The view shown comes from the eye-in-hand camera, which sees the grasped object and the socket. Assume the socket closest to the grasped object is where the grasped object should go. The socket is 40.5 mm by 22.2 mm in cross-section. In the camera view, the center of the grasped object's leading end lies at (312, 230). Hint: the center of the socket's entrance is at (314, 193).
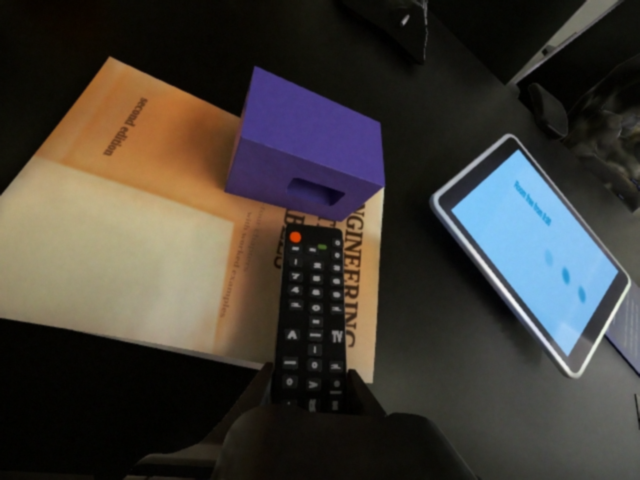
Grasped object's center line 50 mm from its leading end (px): (310, 303)
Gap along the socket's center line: 2.86 cm
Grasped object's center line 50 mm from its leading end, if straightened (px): (309, 302)
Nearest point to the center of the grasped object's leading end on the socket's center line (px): (313, 228)
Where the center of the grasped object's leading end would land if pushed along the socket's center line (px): (314, 195)
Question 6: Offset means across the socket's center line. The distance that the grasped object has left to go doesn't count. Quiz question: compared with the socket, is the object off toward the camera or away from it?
Away from it
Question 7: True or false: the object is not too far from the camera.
False
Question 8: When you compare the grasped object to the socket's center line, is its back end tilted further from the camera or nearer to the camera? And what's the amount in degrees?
Further, 4 deg
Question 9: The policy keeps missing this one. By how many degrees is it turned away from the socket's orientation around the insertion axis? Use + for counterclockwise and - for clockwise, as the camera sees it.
12°
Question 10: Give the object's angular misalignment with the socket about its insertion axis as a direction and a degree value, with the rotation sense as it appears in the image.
anticlockwise 12 deg
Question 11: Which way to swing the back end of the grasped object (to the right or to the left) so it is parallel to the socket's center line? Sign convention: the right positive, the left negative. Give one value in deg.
-1
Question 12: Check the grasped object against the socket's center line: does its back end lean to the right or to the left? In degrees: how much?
Right, 1 deg
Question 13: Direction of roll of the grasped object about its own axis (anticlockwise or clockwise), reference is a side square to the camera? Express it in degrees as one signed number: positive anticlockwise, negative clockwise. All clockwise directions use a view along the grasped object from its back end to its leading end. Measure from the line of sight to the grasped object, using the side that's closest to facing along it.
-12
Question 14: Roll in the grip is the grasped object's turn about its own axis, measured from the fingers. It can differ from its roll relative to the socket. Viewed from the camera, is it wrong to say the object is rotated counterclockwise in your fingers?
Yes
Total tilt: 4 deg
